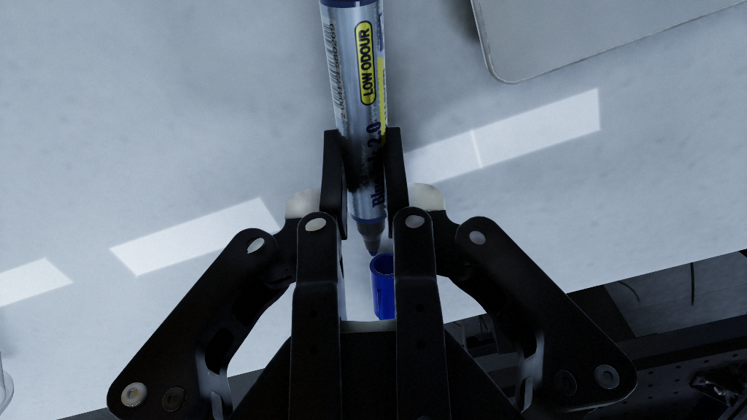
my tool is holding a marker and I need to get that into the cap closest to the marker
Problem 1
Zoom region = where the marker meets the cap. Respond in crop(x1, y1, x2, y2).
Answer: crop(310, 180, 420, 290)
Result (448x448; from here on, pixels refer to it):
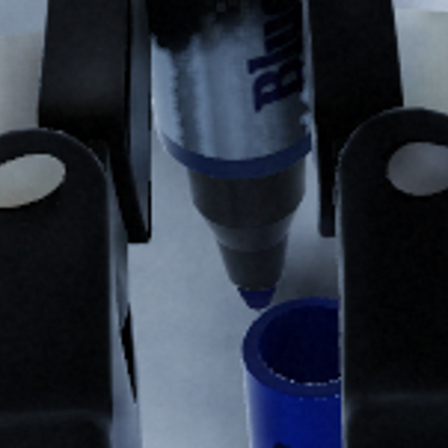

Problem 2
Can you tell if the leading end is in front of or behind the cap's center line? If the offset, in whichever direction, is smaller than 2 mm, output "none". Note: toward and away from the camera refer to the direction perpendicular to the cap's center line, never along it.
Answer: In front

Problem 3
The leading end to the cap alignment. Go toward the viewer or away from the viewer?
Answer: Away

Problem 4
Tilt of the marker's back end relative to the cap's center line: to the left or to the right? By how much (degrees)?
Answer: Left, 1°

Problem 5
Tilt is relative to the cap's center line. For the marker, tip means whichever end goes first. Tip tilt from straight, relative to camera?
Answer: 8° away from the camera.

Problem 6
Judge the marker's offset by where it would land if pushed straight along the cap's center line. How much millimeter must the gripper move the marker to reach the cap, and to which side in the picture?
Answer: 6.4 mm to the right
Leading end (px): [259, 307]
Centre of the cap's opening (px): [313, 344]
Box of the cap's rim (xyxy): [258, 306, 369, 383]
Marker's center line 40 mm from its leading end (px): [236, 55]
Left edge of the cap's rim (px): [258, 346]
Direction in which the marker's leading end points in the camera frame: [0.06, 0.72, 0.69]
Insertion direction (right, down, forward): [0.04, 0.80, 0.59]
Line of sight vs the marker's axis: 40°
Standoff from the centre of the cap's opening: 9.3 mm
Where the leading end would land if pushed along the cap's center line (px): [262, 363]
